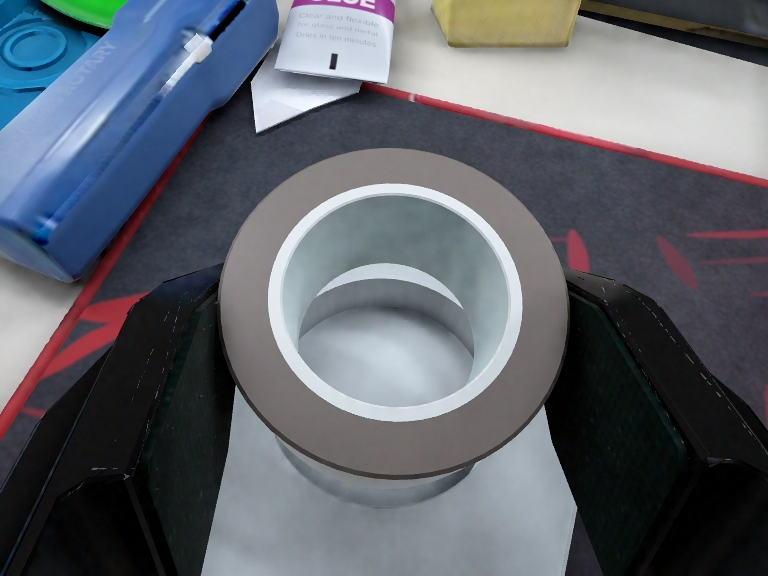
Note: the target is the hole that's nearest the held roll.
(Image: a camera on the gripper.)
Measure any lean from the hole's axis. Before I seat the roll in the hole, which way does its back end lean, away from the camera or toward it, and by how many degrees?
Toward the camera, by 7 degrees.
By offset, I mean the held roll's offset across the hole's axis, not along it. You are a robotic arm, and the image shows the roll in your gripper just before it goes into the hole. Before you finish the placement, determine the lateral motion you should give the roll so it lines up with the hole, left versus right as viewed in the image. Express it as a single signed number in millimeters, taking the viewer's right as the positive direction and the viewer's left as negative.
+1 mm
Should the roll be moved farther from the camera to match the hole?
Yes
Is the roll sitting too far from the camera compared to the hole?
No
